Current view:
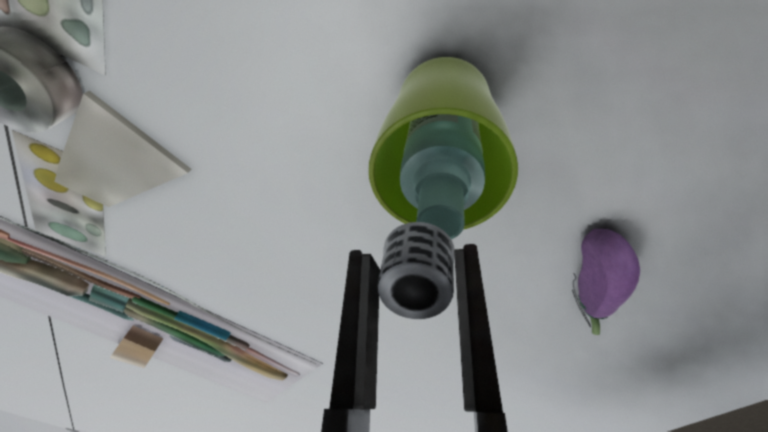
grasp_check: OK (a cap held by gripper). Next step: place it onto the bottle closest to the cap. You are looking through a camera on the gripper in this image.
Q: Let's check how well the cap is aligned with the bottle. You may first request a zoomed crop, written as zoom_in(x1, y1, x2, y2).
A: zoom_in(340, 160, 490, 310)
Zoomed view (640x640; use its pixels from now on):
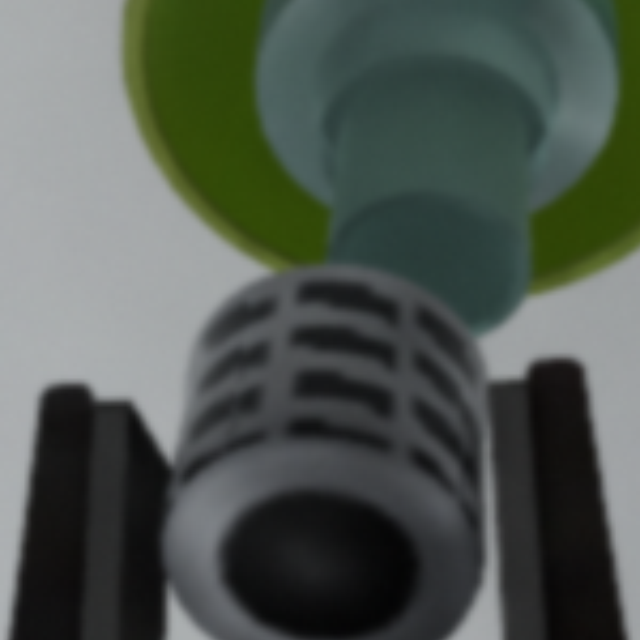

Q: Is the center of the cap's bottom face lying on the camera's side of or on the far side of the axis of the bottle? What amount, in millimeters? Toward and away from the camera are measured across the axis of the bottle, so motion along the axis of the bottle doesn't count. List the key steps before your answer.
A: Leading end at (336, 393), bottle at (427, 272)
Gap along the axis ≈ 17.4 mm
Pushed straight on, it lands at (346, 267)
Its miss has a component of 0.1 px away from the camera
Scale that way ≈ 7.68 px/mm
Offset = 0.1 / 7.68 = 0.0 mm
Final answer: 0.0 mm

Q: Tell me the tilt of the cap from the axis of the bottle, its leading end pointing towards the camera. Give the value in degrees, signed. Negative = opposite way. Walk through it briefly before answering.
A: If it were straight, the cap would be seen about 46° from end-on
It's seen about 36° from end-on
Its rear end leans 46 - 36 = 10° towards the camera, so its leading end points away from the camera
Final answer: -10

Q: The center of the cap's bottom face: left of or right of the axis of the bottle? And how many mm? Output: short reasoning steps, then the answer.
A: Leading end at (336, 393), bottle at (427, 272)
Gap along the axis ≈ 17.4 mm
Pushed straight on, it lands at (346, 267)
Its miss has a component of 80.9 px left
Scale that way ≈ 10.25 px/mm
Offset = 80.9 / 10.25 = 7.9 mm
Final answer: left, 7.9 mm

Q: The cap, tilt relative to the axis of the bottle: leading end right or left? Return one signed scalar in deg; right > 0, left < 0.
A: 0

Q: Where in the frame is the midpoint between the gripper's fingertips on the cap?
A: (318, 424)

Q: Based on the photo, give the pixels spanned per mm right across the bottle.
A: 10.3

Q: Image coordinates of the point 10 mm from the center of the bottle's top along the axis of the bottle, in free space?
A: (425, 342)

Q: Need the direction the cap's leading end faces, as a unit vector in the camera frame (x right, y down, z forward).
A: [0.14, -0.50, 0.85]
